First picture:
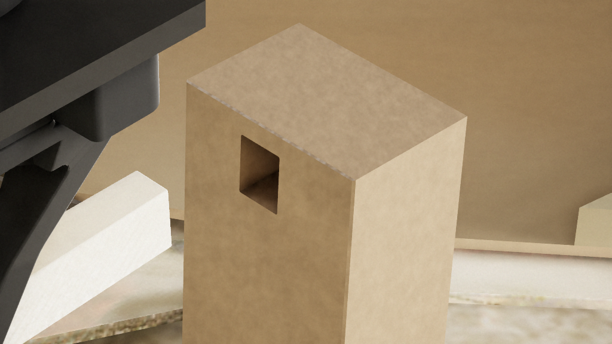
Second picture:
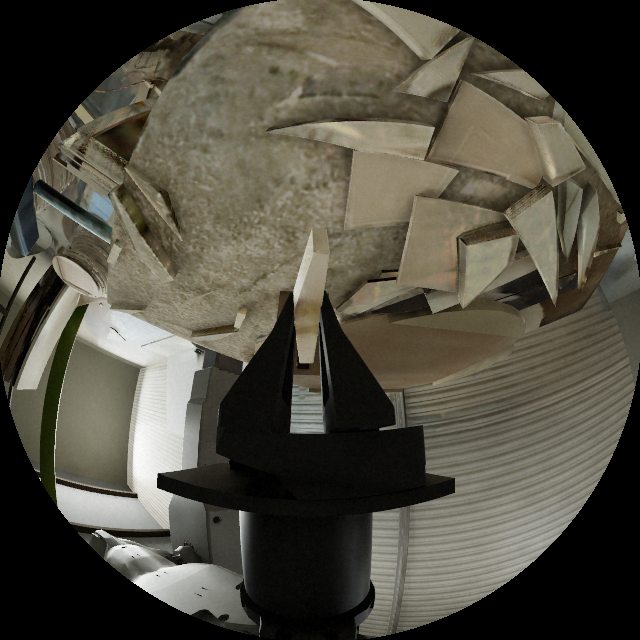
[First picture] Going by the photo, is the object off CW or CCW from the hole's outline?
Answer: It's off 3° CCW.
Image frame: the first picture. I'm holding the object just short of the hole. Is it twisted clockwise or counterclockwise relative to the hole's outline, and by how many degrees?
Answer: Counterclockwise, 3 degrees.
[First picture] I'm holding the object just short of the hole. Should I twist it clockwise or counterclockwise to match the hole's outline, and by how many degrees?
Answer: Clockwise, 3 degrees.
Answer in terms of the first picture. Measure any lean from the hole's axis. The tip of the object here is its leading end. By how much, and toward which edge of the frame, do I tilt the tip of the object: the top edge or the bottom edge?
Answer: 2° toward the bottom edge
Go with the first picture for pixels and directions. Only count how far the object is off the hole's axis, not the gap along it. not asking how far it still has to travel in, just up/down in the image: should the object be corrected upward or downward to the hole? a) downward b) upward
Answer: a
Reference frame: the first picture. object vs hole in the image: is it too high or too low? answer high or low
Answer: high
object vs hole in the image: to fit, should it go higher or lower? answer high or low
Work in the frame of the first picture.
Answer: low
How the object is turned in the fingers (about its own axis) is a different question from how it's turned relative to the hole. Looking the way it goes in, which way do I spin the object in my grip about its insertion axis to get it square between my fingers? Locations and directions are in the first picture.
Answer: Clockwise
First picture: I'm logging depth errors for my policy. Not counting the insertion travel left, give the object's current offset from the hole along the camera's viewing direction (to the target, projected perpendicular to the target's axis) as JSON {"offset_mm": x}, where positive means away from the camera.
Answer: {"offset_mm": -2.2}
